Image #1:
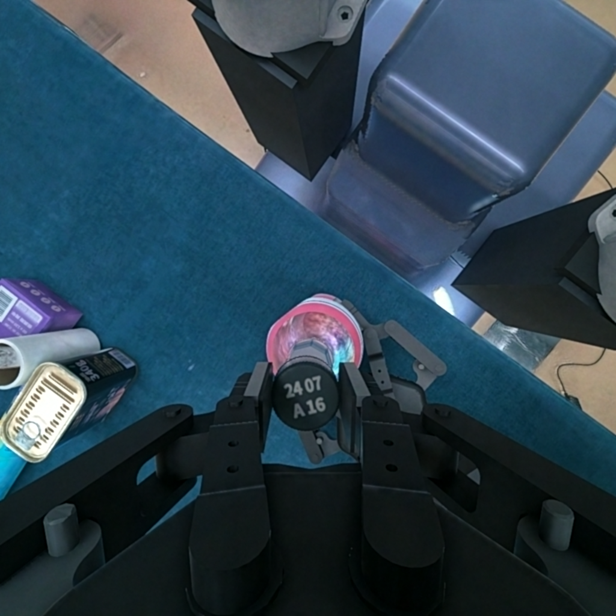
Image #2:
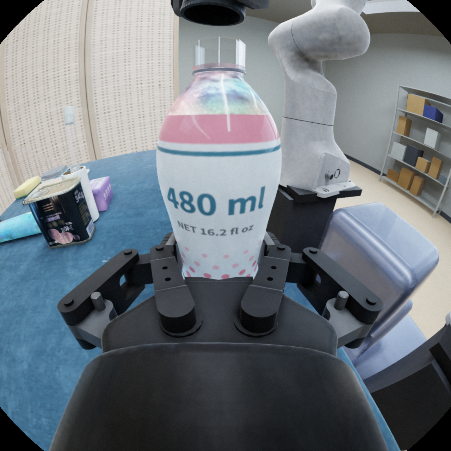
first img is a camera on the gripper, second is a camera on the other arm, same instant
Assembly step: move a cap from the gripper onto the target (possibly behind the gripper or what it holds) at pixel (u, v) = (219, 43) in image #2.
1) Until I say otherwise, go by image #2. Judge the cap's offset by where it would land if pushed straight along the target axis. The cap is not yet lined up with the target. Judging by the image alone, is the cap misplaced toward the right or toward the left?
Toward the left
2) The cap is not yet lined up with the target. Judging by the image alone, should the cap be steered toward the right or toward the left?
Toward the right
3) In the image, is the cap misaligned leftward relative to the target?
Yes
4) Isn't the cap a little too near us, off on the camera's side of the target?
Yes
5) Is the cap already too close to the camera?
Yes
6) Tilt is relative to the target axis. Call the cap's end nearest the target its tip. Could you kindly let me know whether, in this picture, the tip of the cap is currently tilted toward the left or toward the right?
The tip is tilted toward the left.
